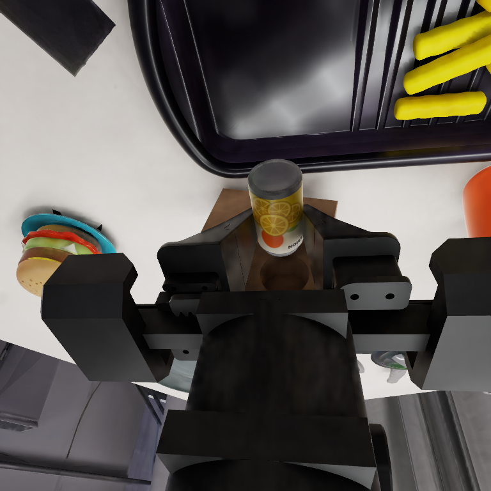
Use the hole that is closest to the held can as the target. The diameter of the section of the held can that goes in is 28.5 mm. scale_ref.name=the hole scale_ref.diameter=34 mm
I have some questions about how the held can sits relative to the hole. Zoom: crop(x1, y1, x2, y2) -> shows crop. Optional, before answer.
crop(170, 130, 380, 340)
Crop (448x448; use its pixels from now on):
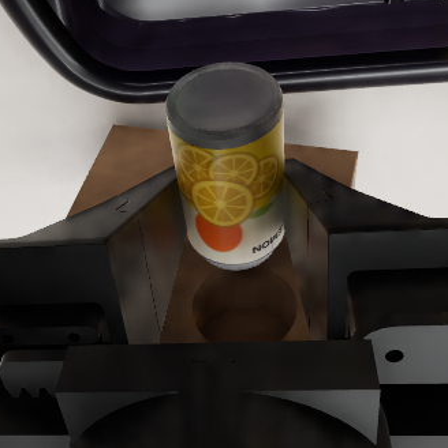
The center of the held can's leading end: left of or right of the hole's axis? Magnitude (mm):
0.5 mm left
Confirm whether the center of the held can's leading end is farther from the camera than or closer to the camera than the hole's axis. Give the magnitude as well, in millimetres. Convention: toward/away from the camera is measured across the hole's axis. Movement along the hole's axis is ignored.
3.8 mm farther
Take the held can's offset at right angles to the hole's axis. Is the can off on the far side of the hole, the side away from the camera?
Yes
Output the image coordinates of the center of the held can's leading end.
(237, 239)
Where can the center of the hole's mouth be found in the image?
(243, 306)
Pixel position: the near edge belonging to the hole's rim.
(247, 352)
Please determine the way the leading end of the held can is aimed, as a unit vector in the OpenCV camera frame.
[0.15, 0.63, 0.76]
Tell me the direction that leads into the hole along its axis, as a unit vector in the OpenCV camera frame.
[0.13, 0.63, 0.77]
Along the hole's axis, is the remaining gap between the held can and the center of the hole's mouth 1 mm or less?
No
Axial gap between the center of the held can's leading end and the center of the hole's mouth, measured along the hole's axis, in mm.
29.6 mm
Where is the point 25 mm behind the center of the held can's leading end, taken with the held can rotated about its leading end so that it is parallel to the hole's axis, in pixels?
(232, 180)
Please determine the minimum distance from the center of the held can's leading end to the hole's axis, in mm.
3.8
